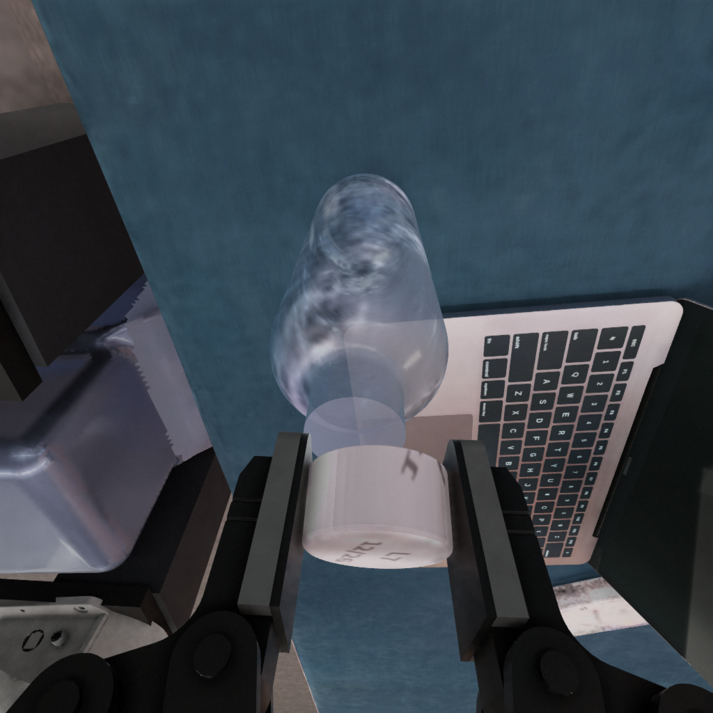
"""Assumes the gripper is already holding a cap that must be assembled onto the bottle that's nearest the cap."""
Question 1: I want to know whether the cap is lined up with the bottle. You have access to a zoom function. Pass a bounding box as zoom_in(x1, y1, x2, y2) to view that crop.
zoom_in(280, 280, 550, 550)
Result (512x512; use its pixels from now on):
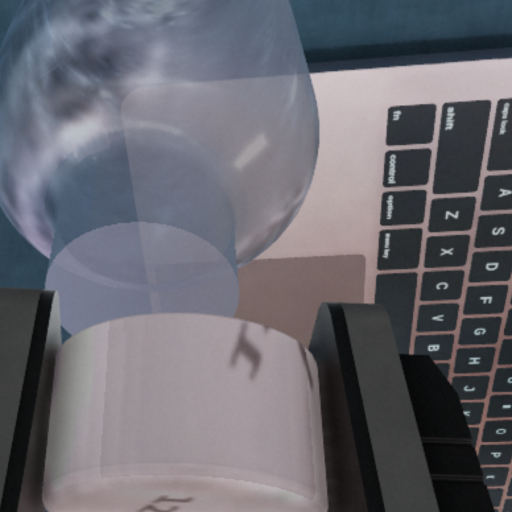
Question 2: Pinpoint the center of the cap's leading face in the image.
[185, 369]
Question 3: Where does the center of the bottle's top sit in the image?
[141, 294]
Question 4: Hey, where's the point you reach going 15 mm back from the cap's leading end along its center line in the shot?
[182, 497]
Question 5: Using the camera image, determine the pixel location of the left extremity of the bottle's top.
[43, 291]
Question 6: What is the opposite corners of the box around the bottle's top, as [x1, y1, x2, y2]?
[46, 222, 238, 358]
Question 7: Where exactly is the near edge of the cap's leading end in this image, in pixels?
[189, 311]
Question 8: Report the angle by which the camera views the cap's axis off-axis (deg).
68°
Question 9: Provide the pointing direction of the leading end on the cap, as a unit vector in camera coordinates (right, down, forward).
[0.05, -0.79, 0.61]
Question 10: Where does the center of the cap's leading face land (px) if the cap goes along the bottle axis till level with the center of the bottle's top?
[185, 303]
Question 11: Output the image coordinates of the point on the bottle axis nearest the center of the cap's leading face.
[137, 360]
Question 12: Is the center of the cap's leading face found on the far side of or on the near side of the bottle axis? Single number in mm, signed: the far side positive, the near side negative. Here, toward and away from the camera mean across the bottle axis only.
1.4
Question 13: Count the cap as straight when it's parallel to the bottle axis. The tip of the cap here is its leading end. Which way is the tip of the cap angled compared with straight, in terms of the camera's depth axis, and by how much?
Toward the camera, 17°
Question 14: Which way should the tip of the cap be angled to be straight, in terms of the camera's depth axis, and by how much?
Away from the camera, 17°
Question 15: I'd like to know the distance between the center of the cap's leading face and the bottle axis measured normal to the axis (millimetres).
6.0 mm
